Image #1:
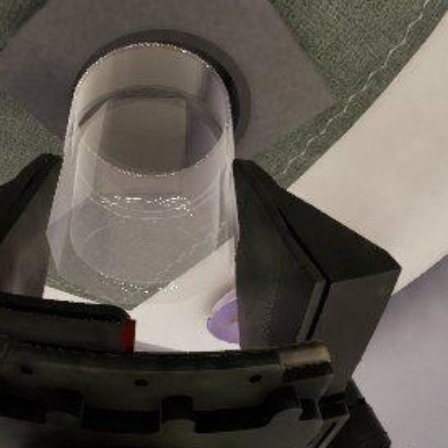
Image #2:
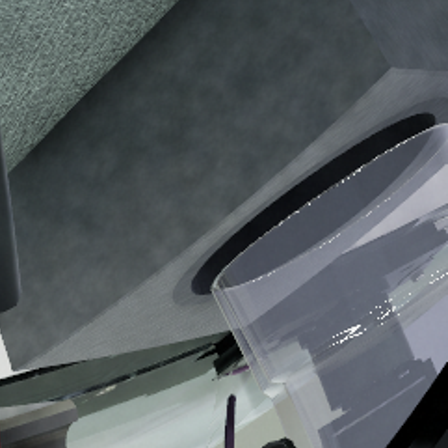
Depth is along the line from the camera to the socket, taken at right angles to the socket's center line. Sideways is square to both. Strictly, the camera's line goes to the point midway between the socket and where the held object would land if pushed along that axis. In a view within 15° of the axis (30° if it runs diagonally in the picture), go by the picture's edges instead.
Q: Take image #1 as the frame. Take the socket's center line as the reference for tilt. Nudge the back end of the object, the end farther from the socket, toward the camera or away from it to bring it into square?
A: Away from it
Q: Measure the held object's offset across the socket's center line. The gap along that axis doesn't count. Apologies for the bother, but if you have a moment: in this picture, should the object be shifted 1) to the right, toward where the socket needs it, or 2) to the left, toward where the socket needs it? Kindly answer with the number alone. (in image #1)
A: 1
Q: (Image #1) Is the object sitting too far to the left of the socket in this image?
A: Yes
